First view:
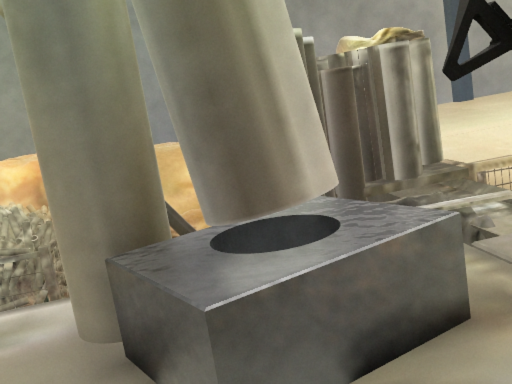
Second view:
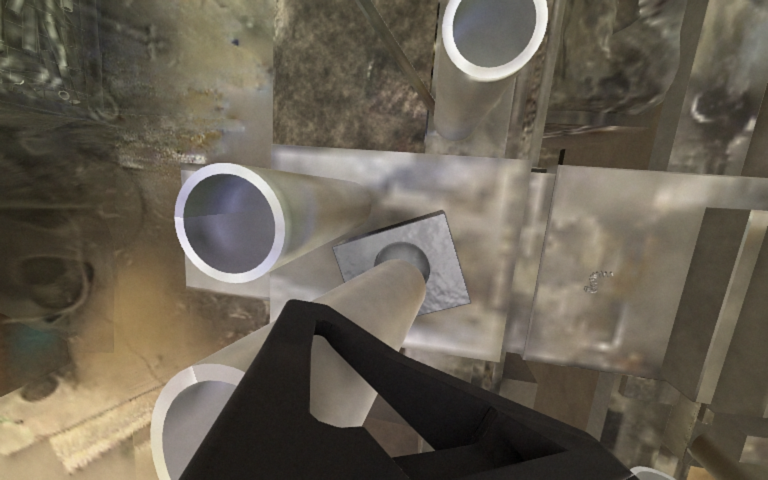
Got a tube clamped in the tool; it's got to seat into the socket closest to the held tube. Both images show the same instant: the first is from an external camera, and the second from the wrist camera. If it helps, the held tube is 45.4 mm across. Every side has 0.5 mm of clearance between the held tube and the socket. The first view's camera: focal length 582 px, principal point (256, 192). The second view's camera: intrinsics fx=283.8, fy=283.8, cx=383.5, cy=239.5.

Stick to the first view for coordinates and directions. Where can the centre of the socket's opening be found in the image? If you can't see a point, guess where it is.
(274, 232)

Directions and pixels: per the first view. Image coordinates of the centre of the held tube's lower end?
(271, 201)

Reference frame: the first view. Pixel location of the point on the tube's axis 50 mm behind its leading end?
(224, 53)

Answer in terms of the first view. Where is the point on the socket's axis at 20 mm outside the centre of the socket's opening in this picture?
(265, 177)

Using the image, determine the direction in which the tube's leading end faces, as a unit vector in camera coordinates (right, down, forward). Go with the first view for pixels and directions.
[0.30, 0.95, 0.12]

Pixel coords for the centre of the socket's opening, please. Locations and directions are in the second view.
(401, 269)

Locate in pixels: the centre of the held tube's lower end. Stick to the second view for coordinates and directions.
(396, 287)

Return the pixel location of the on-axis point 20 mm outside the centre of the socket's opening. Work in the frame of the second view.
(399, 276)

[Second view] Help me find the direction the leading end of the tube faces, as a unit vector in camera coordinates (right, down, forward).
[0.27, -0.07, 0.96]

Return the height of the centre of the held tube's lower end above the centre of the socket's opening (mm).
13 mm

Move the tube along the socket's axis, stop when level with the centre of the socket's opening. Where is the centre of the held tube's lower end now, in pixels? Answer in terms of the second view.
(398, 282)

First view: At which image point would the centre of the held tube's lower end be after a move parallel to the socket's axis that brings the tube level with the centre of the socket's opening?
(278, 240)

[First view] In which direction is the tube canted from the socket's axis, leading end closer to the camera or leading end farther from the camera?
closer

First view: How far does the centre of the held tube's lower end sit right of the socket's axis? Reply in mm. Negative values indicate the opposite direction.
1

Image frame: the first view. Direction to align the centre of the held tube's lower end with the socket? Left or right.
left

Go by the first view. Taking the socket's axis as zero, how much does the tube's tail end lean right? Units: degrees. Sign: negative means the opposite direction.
-8

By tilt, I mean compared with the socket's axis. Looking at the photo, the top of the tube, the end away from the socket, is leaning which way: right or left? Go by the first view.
left

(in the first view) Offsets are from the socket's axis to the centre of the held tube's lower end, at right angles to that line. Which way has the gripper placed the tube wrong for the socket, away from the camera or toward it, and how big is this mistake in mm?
Toward the camera, 12 mm.

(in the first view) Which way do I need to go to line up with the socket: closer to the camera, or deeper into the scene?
Deeper into the scene.
